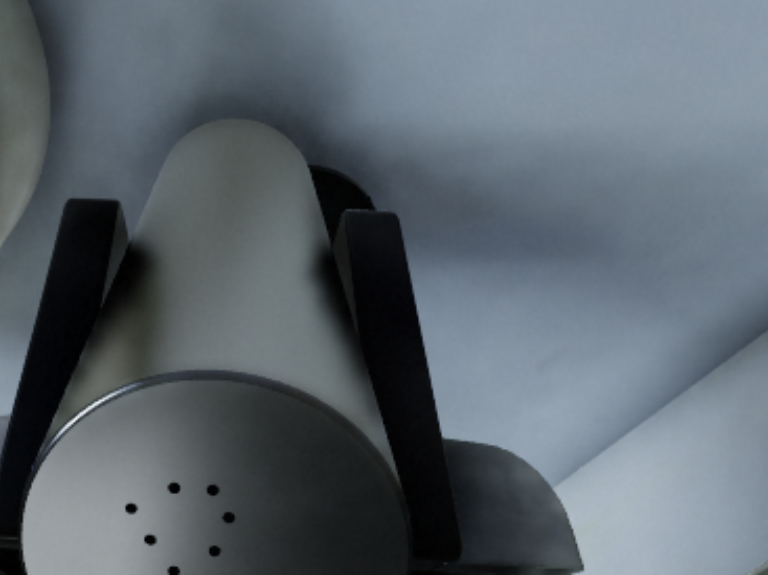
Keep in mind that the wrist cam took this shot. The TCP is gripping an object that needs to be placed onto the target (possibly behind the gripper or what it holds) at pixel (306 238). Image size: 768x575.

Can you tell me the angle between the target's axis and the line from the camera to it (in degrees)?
32
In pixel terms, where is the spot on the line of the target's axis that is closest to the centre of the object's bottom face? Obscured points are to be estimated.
(308, 254)
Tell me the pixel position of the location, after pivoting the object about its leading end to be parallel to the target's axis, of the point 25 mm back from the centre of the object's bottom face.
(230, 265)
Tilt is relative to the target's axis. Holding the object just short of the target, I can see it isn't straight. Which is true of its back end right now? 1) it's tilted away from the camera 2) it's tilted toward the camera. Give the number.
2
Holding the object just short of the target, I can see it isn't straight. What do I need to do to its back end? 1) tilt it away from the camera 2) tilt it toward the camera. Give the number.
1
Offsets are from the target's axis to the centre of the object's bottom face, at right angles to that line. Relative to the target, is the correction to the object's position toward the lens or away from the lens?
Away from the lens
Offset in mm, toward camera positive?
14.7 mm
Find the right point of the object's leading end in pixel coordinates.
(313, 190)
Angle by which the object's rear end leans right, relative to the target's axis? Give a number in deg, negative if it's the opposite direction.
1
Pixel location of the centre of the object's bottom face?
(235, 193)
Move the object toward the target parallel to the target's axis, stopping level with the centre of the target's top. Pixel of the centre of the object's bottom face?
(236, 179)
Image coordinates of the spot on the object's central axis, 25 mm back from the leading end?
(231, 249)
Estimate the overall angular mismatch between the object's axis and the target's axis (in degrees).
6
